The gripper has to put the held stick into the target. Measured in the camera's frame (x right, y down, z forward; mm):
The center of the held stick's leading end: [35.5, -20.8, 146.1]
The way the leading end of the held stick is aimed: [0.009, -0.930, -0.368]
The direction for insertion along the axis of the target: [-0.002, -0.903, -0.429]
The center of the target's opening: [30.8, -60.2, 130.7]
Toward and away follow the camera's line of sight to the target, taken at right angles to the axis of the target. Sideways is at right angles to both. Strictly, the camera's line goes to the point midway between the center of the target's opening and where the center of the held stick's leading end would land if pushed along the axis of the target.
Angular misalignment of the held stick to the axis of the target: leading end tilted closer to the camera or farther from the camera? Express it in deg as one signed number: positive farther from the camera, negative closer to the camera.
4
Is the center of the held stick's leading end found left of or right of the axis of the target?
right
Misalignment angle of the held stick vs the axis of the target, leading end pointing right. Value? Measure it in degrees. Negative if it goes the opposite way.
0
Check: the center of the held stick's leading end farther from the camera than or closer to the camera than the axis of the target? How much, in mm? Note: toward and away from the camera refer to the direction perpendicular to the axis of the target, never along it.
closer, 1.8 mm
